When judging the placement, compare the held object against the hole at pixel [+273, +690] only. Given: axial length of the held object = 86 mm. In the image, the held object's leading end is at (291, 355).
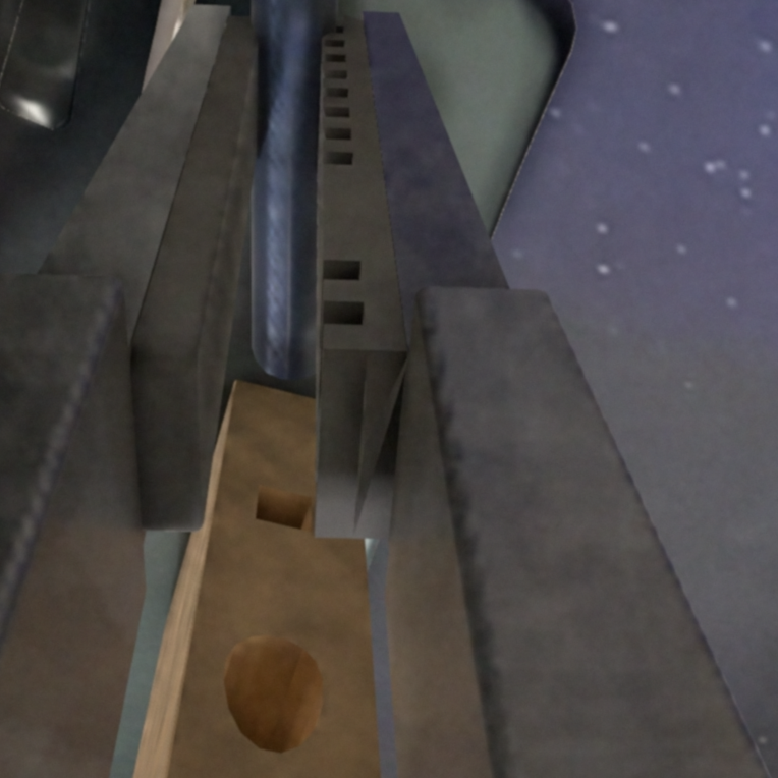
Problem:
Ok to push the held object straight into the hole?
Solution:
No. Swing the held object's tail end 14° to the right and 4° further from the camera, pivoting on its leading end. Shift the held object 8.7 mm to the right and 18.4 mm nearer to the camera. Then slide it straight in.

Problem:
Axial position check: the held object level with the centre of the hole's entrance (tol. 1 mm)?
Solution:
no
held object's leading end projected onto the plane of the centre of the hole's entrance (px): (233, 544)
